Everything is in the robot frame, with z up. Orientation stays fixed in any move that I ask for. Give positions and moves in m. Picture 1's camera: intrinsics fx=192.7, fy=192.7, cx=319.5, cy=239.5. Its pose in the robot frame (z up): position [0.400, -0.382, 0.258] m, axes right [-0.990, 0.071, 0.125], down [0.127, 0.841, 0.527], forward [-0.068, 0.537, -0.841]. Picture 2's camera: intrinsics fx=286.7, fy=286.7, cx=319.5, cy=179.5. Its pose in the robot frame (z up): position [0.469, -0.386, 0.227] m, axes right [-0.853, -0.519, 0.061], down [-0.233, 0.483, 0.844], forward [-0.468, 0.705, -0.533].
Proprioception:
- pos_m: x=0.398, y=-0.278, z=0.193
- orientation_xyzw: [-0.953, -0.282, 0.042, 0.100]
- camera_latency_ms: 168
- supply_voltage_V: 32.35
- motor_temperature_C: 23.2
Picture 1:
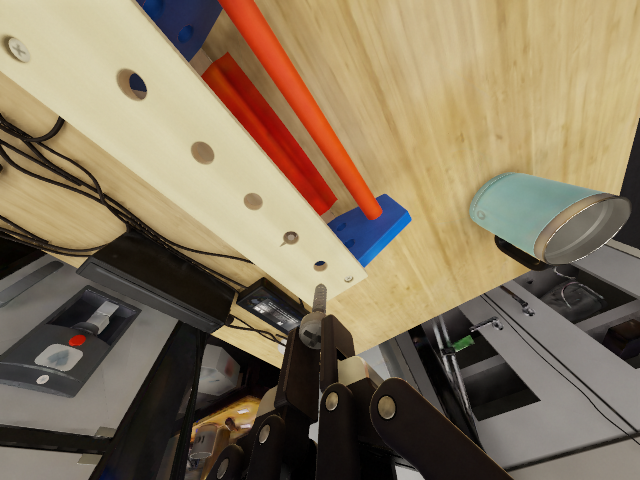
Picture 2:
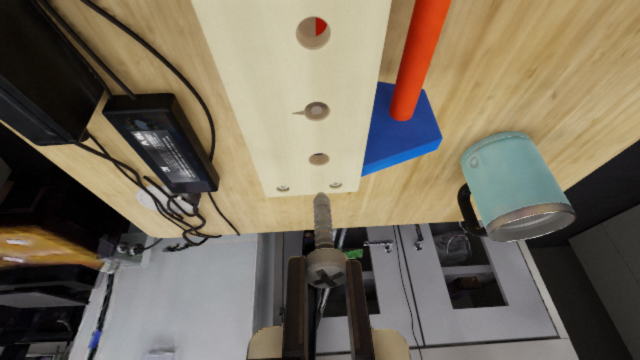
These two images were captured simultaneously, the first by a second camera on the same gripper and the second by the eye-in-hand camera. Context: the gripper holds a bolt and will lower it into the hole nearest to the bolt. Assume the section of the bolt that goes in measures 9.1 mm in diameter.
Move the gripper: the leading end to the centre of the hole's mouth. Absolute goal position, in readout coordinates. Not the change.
x=0.395, y=-0.274, z=0.165
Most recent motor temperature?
23.2 C
